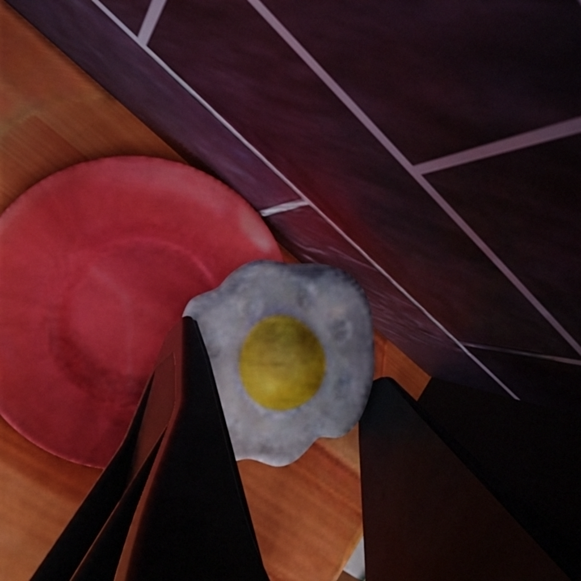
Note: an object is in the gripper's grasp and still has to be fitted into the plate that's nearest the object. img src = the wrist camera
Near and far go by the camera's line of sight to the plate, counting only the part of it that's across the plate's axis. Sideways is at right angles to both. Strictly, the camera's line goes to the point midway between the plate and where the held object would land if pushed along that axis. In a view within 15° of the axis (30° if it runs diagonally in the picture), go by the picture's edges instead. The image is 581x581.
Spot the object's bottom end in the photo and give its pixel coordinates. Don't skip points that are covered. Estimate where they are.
(274, 359)

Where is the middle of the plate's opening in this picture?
(150, 316)

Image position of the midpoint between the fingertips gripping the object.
(284, 354)

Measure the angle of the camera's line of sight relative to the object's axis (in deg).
24.8°

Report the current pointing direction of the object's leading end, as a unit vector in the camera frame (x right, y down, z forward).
[-0.41, -0.05, 0.91]

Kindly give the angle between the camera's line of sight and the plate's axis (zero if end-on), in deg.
10.8°

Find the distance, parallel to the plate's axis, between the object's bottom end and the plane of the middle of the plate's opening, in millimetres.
Hard to tell from nearly end-on: roughly 23 to 41 mm. A look from the side would settle it.

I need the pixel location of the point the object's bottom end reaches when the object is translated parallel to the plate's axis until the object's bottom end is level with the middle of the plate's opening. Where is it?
(228, 342)

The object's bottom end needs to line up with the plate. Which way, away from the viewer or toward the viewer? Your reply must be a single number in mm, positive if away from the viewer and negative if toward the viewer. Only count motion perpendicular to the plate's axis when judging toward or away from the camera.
-26
